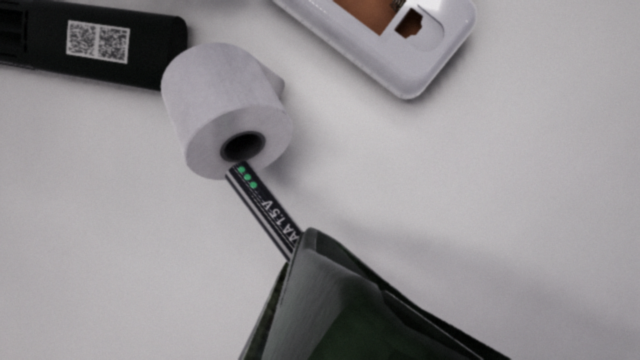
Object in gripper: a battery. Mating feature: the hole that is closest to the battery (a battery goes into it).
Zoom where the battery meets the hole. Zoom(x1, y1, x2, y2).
zoom(150, 100, 320, 270)
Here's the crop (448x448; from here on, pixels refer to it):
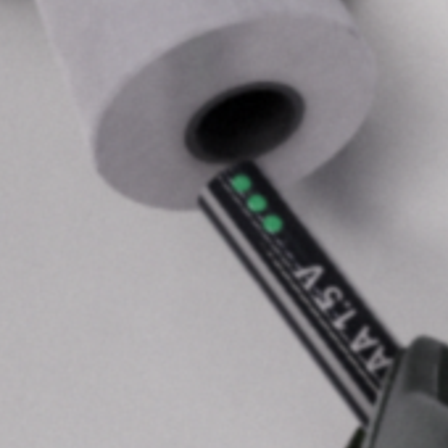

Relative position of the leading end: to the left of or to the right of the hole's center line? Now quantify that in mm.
6 mm left

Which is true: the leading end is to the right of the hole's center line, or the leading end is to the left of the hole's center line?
Left

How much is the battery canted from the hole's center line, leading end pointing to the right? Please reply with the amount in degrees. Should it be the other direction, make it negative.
-12

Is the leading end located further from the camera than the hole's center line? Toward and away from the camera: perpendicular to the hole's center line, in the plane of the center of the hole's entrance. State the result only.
Yes

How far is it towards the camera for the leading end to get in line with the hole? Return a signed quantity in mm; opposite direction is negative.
3

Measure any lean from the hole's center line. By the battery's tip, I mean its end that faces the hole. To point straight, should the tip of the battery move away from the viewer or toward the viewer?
away

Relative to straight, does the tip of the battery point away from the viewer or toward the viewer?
toward

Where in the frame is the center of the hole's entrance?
x=246, y=125

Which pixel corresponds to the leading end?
x=227, y=182

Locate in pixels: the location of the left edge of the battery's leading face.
x=195, y=204

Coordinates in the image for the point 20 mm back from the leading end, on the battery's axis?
x=313, y=295

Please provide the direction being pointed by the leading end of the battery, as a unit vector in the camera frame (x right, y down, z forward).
[-0.63, -0.75, 0.21]

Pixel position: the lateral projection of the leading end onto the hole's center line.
x=261, y=157

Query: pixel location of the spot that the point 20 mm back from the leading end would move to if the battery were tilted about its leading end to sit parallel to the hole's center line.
x=281, y=305

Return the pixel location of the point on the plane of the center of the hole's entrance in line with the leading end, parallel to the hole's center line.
x=213, y=150
